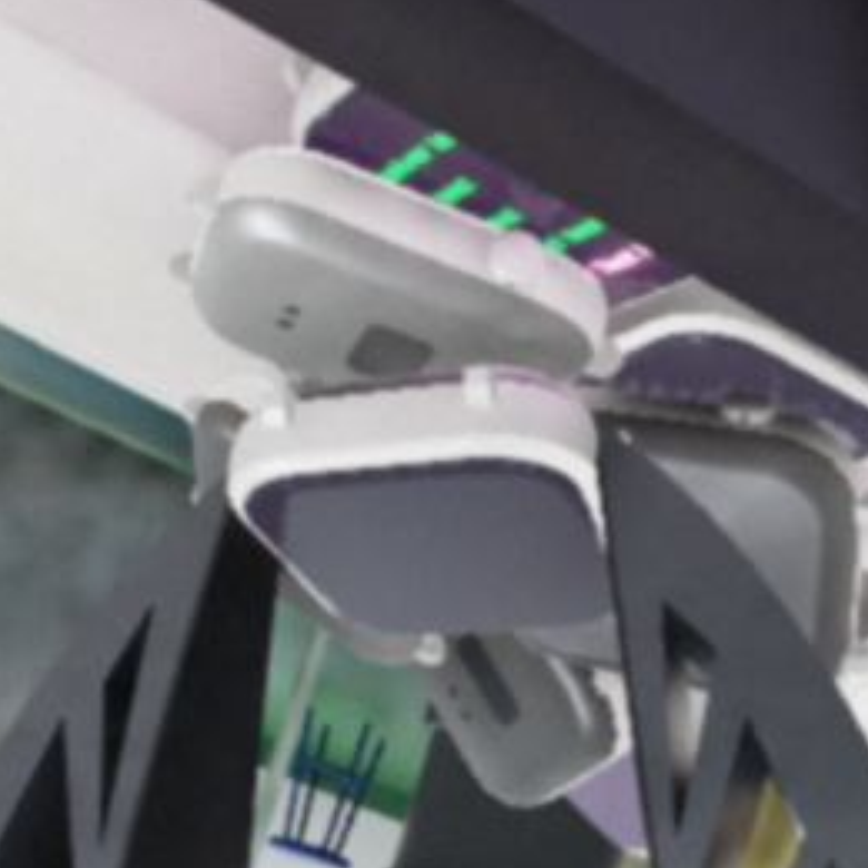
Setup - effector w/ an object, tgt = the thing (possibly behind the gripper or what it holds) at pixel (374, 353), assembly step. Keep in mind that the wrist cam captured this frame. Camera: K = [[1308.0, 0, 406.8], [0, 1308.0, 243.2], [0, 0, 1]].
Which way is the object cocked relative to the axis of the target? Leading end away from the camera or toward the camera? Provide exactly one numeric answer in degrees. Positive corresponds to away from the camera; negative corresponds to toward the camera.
7
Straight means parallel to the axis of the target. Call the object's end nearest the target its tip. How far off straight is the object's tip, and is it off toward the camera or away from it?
7°, away from the camera
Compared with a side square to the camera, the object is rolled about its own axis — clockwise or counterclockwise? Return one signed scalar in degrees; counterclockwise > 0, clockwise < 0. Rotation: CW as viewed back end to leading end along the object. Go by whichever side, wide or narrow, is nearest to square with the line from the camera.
17
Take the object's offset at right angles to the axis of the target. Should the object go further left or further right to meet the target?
left
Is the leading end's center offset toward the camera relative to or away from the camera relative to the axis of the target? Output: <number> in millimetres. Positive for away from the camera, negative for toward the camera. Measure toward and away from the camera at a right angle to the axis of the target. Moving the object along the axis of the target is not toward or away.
0
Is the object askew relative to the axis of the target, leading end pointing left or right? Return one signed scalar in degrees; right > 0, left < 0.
-12
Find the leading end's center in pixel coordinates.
[447, 460]
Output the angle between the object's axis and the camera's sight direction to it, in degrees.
63
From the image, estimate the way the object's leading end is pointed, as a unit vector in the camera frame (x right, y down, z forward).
[0.05, -0.81, 0.59]
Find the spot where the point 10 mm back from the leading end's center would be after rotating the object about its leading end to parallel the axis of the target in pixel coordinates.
[423, 547]
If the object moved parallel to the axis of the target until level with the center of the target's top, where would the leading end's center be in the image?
[469, 384]
